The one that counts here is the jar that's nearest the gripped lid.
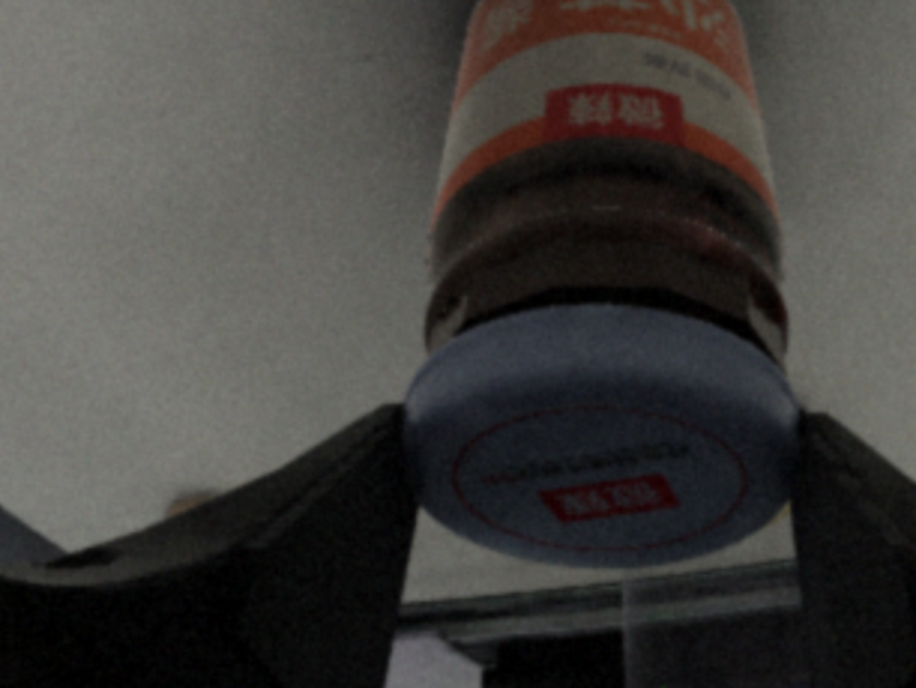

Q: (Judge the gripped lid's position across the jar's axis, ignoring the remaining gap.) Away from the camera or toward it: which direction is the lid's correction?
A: Toward the camera.

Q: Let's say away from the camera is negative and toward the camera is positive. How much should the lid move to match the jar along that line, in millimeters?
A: +6 mm
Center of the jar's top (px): [605, 402]
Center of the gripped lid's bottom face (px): [600, 428]
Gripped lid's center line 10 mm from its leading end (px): [599, 483]
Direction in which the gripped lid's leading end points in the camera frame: [0.02, -0.80, 0.60]
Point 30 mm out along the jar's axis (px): [605, 581]
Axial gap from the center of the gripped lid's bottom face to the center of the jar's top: 1 mm
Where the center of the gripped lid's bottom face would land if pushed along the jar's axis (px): [600, 423]
